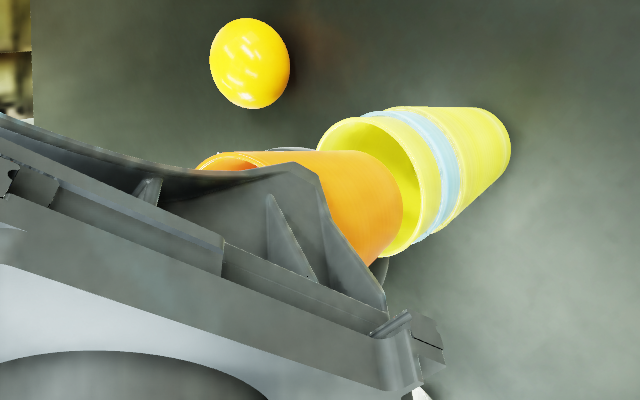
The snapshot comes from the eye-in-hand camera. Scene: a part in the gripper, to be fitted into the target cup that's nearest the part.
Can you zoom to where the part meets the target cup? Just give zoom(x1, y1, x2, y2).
zoom(260, 50, 530, 320)
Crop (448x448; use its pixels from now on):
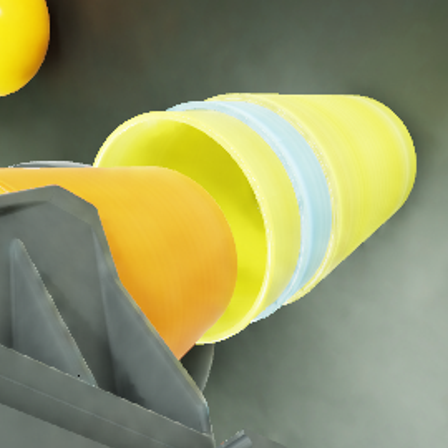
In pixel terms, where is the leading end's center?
(162, 252)
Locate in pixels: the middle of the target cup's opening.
(171, 231)
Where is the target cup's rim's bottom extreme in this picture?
(213, 336)
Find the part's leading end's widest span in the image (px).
175 px
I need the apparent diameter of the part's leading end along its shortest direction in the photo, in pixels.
140 px
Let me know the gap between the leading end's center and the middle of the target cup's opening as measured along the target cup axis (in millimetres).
12 mm
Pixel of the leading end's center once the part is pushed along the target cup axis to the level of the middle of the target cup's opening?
(186, 242)
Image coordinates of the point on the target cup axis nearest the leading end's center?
(146, 240)
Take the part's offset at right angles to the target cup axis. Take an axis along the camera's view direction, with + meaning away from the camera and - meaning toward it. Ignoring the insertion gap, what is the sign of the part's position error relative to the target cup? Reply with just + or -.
-
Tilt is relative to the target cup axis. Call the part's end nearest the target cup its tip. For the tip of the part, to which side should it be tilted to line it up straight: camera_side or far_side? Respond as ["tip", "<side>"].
["tip", "camera_side"]
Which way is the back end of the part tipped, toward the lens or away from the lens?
Toward the lens
